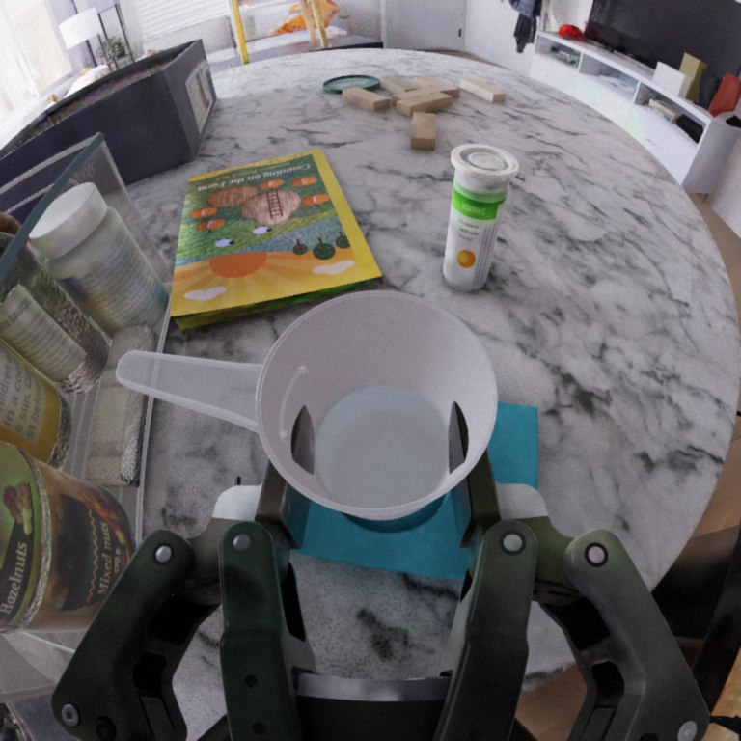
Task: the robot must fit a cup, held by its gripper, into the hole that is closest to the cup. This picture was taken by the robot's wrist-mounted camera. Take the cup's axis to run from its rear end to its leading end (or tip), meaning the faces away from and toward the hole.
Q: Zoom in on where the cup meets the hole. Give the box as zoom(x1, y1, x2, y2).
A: zoom(190, 340, 460, 610)
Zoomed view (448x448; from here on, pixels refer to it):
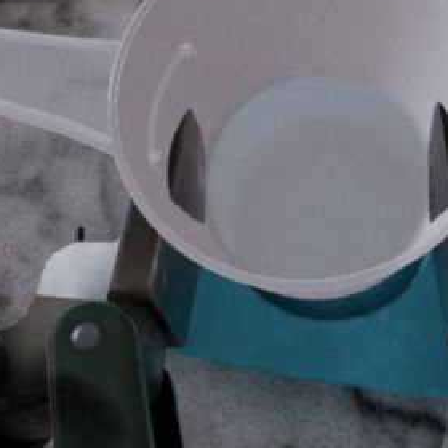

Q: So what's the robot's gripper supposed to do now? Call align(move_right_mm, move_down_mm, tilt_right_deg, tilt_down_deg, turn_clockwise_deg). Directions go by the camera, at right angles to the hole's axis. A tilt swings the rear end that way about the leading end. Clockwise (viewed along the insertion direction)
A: align(2.6, -1.0, 1, -5, 0)
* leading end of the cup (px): (317, 179)
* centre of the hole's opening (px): (331, 214)
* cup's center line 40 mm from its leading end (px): (308, 106)
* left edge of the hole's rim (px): (223, 214)
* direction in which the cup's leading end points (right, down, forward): [0.06, 0.42, 0.90]
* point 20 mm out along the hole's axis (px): (331, 188)

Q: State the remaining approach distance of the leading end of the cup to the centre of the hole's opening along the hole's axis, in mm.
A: Can't tell exactly from nearly end-on: roughly 18 to 33 mm. A look from the side would settle it.
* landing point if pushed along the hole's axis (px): (319, 218)
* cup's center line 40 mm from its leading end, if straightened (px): (312, 80)
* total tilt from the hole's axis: 5°
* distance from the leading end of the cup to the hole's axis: 2.8 mm
